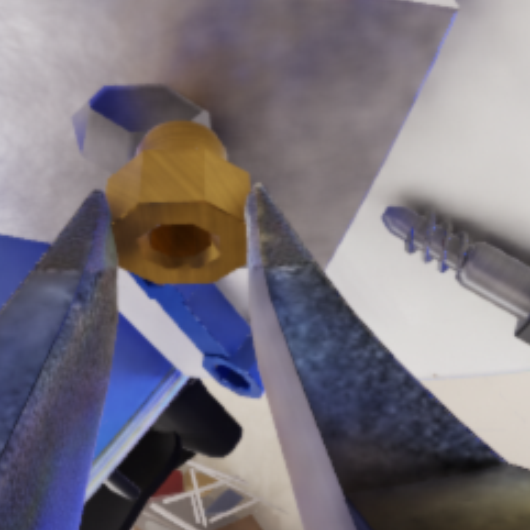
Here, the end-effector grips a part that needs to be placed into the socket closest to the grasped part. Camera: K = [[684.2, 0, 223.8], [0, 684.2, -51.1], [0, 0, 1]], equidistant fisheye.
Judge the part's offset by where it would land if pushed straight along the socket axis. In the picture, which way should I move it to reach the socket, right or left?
left
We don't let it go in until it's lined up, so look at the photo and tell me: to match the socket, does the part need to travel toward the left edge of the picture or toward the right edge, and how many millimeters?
Toward the left edge, 7.0 mm
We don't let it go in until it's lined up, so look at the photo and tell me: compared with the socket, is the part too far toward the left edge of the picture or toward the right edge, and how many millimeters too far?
Toward the right edge, 7.0 mm
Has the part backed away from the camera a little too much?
Yes
